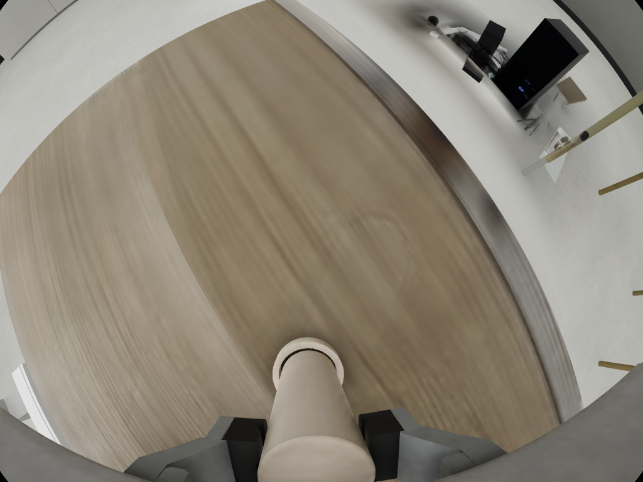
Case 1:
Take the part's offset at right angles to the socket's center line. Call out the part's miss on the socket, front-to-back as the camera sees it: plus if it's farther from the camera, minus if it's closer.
-1.7 mm
